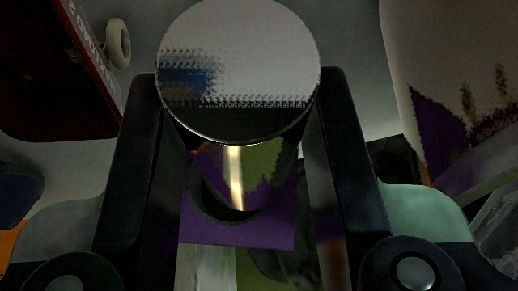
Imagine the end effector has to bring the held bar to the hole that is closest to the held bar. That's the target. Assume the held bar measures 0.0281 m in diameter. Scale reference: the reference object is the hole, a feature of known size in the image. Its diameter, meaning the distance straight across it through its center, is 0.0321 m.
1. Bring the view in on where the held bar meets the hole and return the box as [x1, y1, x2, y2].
[170, 30, 420, 280]
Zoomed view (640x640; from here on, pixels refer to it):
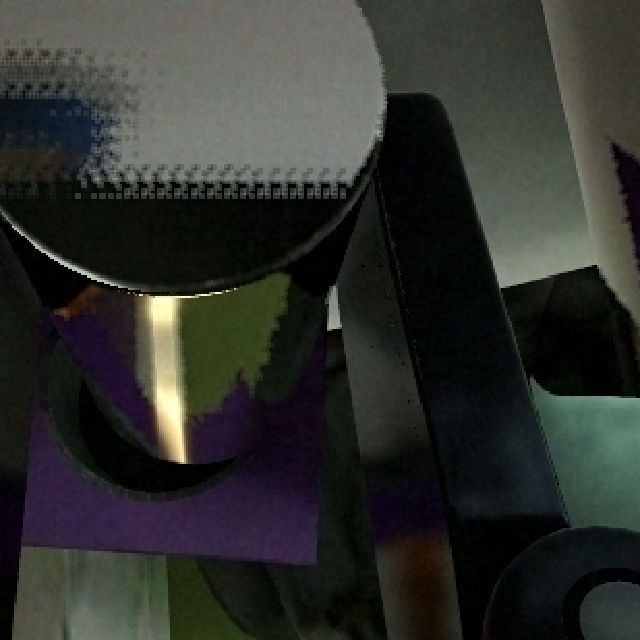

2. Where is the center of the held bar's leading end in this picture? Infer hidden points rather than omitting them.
(195, 356)

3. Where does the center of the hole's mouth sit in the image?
(156, 381)

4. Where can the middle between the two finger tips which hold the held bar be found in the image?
(181, 188)

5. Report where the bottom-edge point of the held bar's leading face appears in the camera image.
(194, 464)

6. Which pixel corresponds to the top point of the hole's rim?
(158, 275)

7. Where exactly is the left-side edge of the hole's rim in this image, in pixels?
(47, 381)

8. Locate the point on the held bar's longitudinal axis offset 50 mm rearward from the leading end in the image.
(185, 231)

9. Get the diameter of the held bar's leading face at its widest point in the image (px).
216 px

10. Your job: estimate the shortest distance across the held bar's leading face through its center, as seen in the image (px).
210 px

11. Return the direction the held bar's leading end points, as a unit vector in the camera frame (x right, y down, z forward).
[-0.01, 0.27, 0.96]

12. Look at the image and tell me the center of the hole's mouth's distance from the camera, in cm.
17.2 cm

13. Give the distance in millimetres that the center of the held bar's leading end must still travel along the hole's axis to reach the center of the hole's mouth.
Unclear from nearly end-on: roughly 19 to 37 mm. A side view would help.

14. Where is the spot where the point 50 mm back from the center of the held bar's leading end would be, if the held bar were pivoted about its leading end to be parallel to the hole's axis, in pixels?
(183, 276)

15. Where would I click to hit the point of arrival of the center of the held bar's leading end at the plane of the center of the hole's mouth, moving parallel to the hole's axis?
(198, 376)

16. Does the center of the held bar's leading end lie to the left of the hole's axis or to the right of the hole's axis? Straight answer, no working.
Right

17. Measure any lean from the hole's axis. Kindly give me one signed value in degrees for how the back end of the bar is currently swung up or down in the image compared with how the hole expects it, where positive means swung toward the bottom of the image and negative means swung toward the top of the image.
-4.8°

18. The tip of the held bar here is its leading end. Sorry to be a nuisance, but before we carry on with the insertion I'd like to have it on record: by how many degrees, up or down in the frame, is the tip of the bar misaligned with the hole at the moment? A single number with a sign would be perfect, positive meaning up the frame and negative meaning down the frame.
-4.8°

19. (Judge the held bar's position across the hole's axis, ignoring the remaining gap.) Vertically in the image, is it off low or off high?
High

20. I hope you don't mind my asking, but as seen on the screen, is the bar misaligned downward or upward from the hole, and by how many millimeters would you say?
Upward, 0.8 mm
